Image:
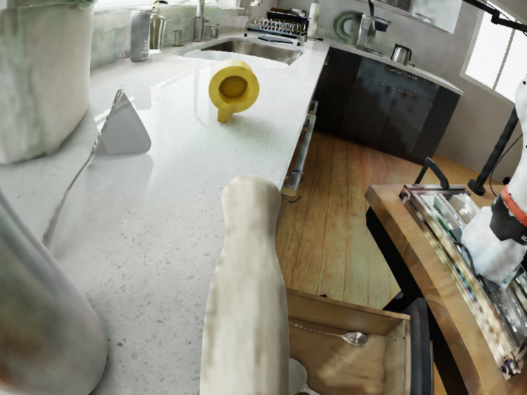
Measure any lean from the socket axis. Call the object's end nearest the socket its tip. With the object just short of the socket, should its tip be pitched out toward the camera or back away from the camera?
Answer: Back away from the camera
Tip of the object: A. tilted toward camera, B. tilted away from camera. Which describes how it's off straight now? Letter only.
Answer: A
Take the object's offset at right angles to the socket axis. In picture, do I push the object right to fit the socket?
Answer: Yes
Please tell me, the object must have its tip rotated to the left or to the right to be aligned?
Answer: To the left.
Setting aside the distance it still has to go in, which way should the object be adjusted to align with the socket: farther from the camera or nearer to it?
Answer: Farther
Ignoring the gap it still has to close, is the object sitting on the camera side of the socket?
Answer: Yes
